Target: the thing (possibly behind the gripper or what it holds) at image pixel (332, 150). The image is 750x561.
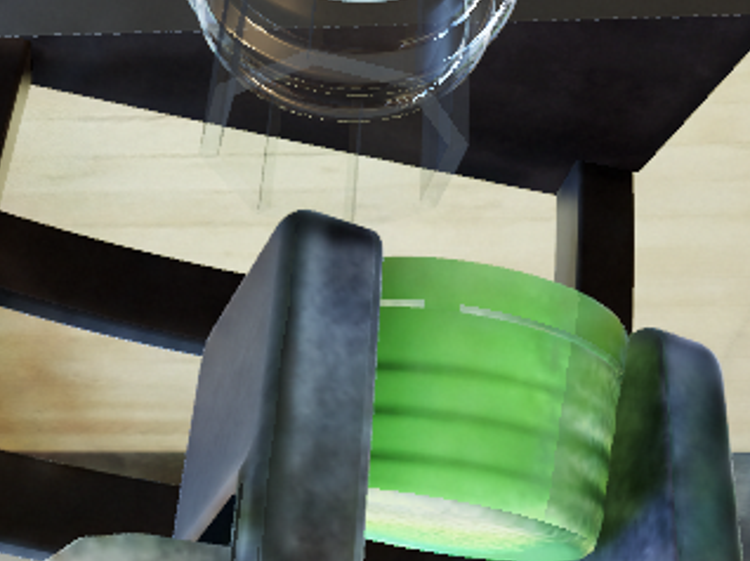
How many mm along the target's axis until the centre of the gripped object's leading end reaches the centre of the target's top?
7.8 mm

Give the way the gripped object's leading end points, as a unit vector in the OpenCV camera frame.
[0.17, -0.96, 0.24]

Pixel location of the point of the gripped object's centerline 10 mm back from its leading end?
(446,436)

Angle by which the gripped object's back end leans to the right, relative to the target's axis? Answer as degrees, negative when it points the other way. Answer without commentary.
-7

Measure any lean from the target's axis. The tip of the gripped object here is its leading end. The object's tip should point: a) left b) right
a

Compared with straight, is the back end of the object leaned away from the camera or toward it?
Away from the camera

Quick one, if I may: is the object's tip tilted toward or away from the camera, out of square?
Toward

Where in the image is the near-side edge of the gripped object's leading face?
(471,259)

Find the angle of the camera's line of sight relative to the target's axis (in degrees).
49

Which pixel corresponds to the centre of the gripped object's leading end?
(466,316)

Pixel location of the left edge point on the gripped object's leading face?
(306,289)

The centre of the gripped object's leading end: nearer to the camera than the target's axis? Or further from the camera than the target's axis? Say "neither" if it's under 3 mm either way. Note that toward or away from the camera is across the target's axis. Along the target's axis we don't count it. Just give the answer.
Further

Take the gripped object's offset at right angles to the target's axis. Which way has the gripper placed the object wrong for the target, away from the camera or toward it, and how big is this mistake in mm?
Away from the camera, 9.9 mm.

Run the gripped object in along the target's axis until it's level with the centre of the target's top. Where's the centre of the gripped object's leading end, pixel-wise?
(467,238)
